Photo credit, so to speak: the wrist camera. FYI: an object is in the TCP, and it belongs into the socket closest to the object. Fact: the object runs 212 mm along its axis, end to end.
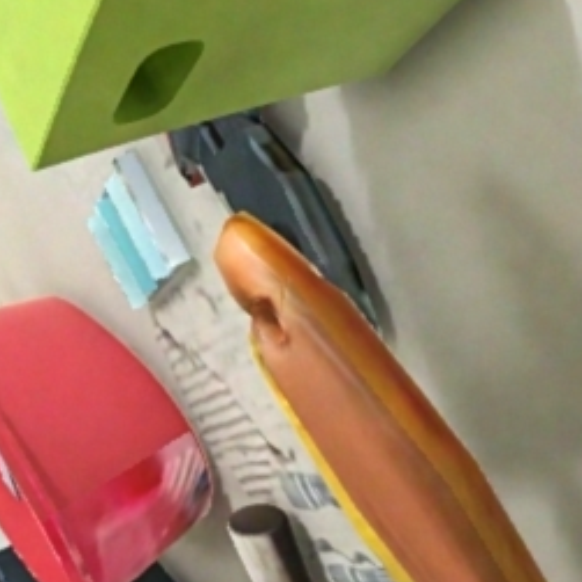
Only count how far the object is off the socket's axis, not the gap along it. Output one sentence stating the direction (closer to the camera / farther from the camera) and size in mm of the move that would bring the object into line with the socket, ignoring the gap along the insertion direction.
Move it 6.1 mm closer to the camera.
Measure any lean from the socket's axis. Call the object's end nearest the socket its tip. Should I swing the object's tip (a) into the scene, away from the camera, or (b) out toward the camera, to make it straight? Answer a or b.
a
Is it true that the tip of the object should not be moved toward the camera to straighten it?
Yes
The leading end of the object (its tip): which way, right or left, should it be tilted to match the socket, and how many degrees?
Right, 4°
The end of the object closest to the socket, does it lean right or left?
It leans left.
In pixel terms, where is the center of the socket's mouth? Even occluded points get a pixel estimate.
(156, 84)
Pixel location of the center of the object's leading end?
(230, 219)
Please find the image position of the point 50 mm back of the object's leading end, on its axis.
(395, 466)
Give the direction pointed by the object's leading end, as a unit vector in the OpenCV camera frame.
[-0.55, -0.83, 0.06]
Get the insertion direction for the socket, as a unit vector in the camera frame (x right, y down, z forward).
[-0.50, -0.86, 0.12]
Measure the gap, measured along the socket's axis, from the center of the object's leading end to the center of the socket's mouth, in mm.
25.2 mm
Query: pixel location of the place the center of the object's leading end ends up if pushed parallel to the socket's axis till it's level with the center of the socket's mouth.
(162, 97)
